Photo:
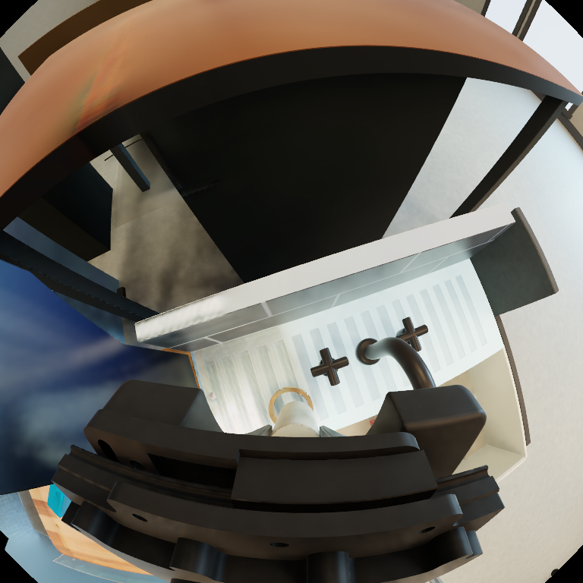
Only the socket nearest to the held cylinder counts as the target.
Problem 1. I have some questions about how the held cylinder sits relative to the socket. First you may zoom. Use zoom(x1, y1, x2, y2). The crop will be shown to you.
zoom(240, 360, 340, 460)
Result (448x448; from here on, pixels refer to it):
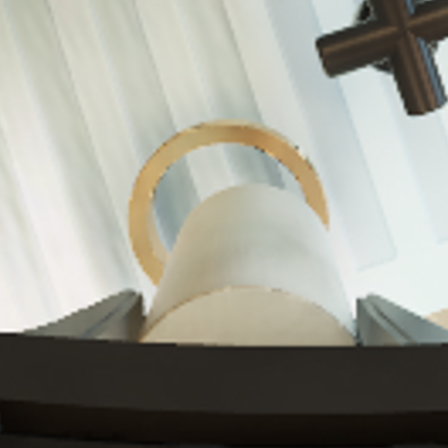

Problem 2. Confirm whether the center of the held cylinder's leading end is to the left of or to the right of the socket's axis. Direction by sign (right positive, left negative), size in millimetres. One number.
5.1

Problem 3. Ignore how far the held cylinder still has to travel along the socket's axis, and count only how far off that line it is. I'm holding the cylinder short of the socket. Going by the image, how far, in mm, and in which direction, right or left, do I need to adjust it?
5.1 mm, left

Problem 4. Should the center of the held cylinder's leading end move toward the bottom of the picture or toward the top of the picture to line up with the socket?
up

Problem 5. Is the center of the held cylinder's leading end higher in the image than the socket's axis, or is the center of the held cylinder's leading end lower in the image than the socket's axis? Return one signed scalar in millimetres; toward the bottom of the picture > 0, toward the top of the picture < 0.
4.5

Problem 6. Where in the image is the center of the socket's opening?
[227, 221]

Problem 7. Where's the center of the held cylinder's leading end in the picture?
[252, 258]

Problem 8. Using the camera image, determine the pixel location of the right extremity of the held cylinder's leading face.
[331, 257]

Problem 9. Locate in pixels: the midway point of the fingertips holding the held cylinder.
[240, 317]

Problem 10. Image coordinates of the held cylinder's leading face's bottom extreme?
[252, 331]

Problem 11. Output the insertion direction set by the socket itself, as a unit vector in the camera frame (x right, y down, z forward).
[0.03, 0.28, 0.96]

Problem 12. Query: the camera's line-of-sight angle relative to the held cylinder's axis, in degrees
12°

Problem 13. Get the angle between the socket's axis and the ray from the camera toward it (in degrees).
9°

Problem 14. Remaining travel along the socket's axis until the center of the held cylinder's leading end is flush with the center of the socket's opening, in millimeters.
Unclear from nearly end-on: roughly 11 to 37 mm. A side view would help.

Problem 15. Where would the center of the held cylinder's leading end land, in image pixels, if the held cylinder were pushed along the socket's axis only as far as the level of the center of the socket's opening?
[253, 243]

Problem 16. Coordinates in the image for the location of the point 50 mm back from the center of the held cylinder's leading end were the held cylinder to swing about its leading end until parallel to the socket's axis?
[249, 320]
